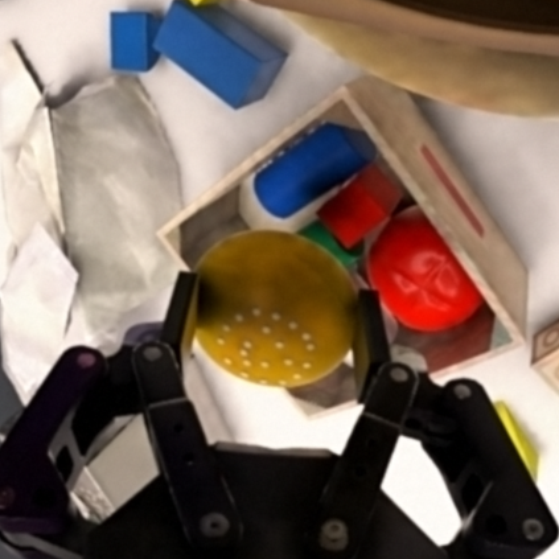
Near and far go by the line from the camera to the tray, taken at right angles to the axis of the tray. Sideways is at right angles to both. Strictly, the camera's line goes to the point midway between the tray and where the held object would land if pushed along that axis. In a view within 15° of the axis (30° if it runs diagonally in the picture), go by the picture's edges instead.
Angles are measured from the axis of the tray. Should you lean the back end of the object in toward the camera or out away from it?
away
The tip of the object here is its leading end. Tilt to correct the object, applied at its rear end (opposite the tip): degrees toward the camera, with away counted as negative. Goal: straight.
-9°
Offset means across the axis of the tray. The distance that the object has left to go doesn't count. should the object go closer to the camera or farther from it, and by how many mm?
farther from the camera, 7 mm
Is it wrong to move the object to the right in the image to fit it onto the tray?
No
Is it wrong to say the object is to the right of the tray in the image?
Yes
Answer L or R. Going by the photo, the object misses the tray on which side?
L
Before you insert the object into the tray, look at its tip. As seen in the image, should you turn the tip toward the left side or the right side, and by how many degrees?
The right side, 12 degrees
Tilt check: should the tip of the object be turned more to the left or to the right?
right
